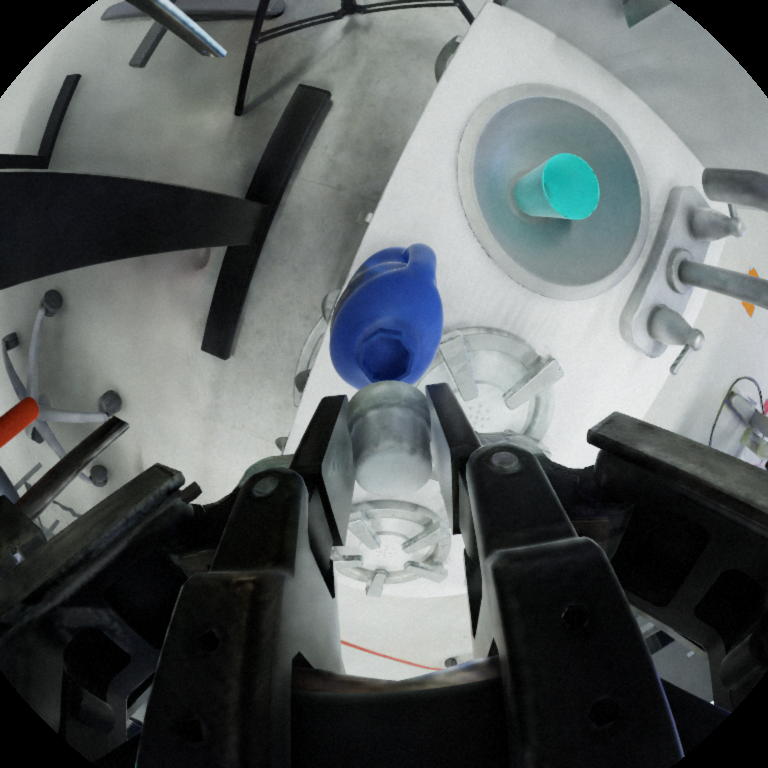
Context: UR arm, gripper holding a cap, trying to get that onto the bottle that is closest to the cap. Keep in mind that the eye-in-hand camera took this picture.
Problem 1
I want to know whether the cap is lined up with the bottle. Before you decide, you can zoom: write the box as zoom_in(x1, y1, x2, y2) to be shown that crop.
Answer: zoom_in(300, 300, 520, 520)
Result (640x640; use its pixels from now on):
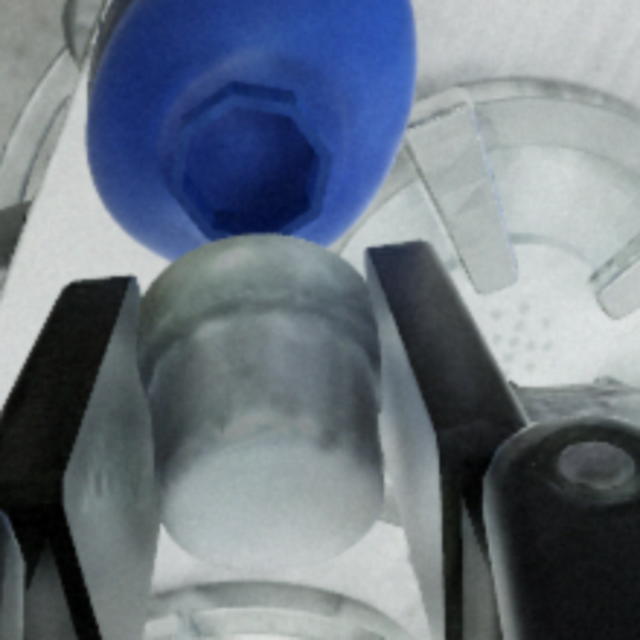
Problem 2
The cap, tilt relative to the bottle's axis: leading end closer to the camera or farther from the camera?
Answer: closer
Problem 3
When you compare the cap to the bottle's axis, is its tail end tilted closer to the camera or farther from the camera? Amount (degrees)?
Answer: 10° farther
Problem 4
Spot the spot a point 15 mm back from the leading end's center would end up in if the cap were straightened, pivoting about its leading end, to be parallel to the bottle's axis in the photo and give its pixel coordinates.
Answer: (260,415)
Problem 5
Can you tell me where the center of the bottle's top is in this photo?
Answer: (250,174)
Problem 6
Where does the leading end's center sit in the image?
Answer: (257,331)
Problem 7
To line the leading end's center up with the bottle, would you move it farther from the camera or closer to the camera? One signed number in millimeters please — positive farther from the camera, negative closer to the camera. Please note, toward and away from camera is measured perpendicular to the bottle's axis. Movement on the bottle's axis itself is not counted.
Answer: -8.8
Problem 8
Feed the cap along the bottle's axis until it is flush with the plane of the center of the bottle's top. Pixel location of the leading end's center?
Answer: (254,243)
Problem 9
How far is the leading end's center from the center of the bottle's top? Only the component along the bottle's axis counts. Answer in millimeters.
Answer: 21.8 mm
